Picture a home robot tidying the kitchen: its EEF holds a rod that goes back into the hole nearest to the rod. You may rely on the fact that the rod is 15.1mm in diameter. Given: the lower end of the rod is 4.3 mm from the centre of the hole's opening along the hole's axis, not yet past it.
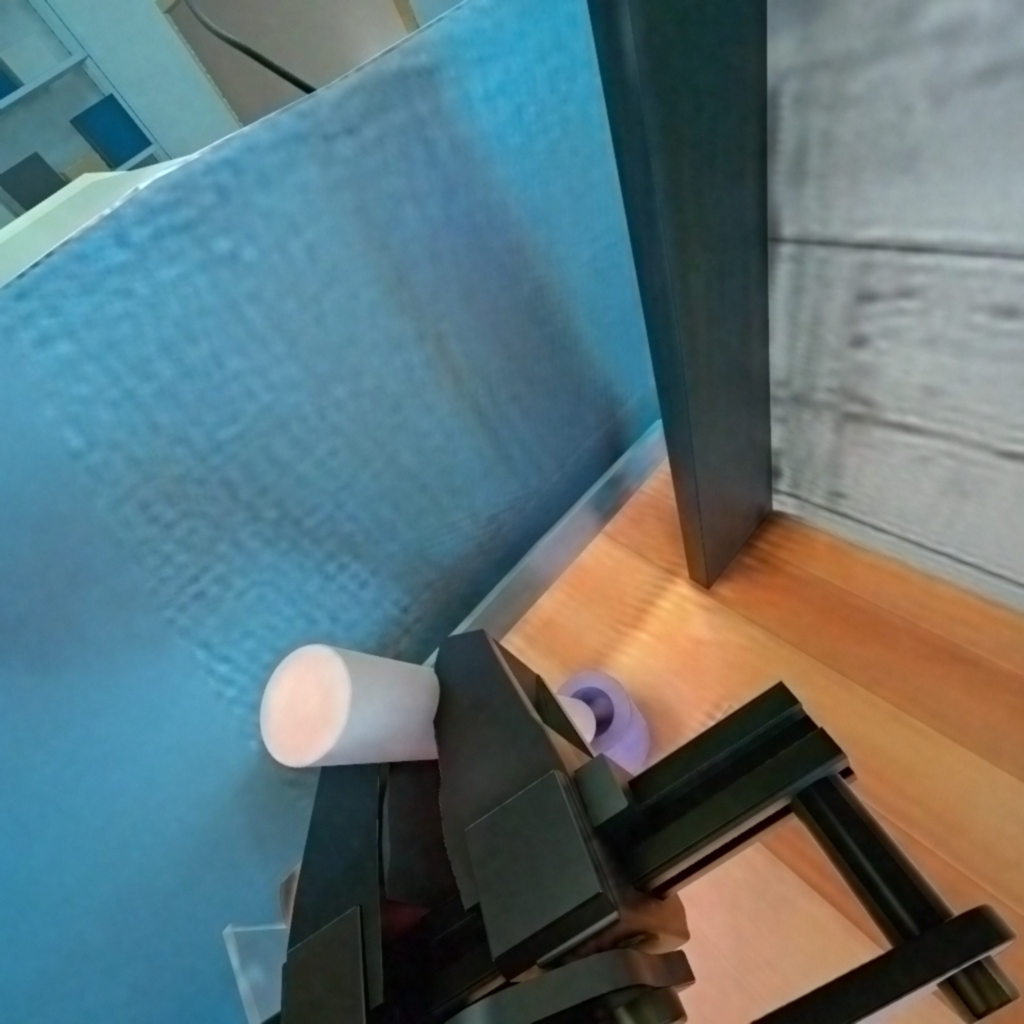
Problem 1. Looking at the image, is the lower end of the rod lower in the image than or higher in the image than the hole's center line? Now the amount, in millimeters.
lower, 4.6 mm
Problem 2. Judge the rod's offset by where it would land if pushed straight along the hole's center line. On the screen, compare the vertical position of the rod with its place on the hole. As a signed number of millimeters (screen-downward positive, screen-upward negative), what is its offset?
+4.6 mm
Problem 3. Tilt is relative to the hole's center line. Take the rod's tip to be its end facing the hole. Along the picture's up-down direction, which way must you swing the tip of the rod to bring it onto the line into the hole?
Downward
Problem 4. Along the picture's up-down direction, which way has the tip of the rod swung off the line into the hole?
Upward
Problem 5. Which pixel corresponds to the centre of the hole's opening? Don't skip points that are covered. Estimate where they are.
(589, 711)
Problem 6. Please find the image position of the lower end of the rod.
(572, 724)
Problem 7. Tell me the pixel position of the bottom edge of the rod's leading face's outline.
(576, 750)
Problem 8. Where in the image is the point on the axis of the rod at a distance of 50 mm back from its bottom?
(508, 719)
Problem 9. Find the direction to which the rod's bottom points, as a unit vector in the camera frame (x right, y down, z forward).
[0.40, 0.36, 0.84]
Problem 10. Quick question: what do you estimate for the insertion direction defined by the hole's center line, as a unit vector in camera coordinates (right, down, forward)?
[0.37, 0.58, 0.73]
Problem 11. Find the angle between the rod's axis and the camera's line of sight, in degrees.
17 deg
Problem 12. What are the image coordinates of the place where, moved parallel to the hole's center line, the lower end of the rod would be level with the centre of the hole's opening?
(576, 727)
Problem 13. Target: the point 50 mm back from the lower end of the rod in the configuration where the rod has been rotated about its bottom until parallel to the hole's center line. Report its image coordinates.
(513, 665)
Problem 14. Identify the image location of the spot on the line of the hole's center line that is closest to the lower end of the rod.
(585, 707)
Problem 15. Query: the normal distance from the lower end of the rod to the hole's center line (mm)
6.4 mm
